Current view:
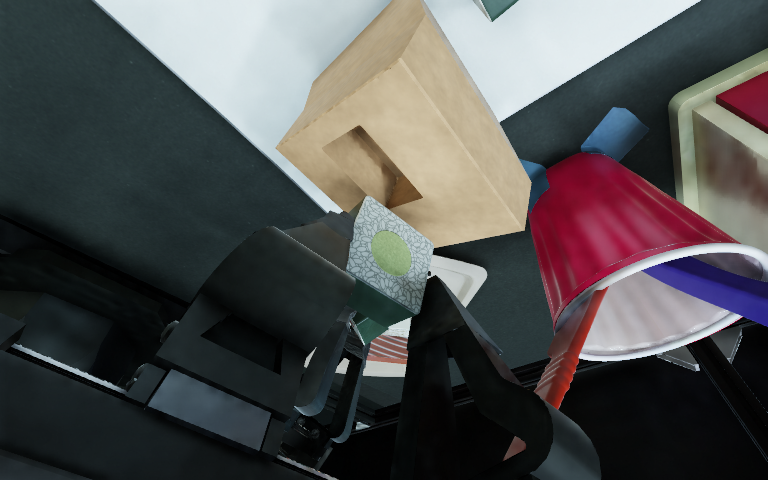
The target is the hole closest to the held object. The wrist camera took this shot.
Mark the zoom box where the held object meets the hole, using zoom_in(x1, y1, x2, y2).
zoom_in(250, 50, 530, 330)
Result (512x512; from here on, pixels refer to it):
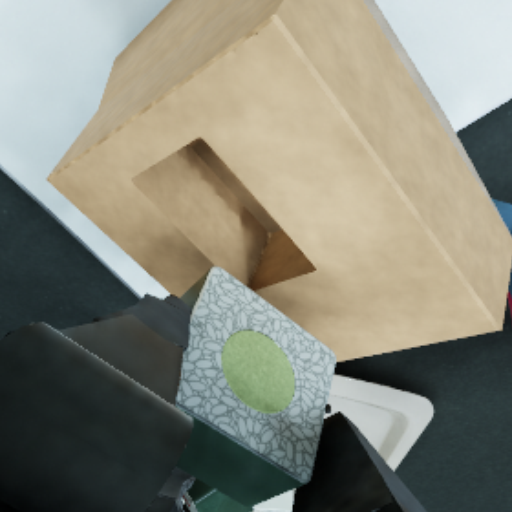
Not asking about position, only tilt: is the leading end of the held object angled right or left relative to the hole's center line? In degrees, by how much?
left, 1°
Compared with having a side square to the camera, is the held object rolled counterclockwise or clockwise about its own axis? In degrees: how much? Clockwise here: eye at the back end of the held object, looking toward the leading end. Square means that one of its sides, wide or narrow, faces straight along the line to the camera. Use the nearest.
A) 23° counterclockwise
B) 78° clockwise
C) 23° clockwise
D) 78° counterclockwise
C
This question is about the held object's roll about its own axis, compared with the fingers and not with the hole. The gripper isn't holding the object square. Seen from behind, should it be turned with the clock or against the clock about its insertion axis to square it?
It should be turned with the clock.
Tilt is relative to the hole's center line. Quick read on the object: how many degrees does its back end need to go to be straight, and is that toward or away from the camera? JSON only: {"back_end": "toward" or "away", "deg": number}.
{"back_end": "away", "deg": 8}
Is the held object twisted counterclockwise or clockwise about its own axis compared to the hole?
counterclockwise
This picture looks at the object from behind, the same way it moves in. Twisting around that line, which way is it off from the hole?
Counterclockwise.
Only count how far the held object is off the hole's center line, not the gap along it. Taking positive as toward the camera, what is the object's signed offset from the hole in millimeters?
-14.0 mm
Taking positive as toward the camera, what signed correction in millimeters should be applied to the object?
+14.0 mm
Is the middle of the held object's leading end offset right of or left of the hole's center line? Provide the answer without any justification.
right
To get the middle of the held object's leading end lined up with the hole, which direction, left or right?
left
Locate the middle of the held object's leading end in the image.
(253, 328)
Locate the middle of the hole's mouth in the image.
(225, 225)
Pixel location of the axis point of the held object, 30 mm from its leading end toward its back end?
(215, 430)
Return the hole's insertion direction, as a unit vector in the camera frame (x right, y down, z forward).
[0.32, -0.79, 0.53]
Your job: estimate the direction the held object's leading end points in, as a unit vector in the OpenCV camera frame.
[0.27, -0.72, 0.64]
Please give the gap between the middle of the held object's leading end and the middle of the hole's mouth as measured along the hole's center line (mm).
13.4 mm
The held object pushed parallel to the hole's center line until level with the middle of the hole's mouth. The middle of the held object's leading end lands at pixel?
(270, 287)
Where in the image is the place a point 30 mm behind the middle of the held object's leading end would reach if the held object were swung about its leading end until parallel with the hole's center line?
(208, 437)
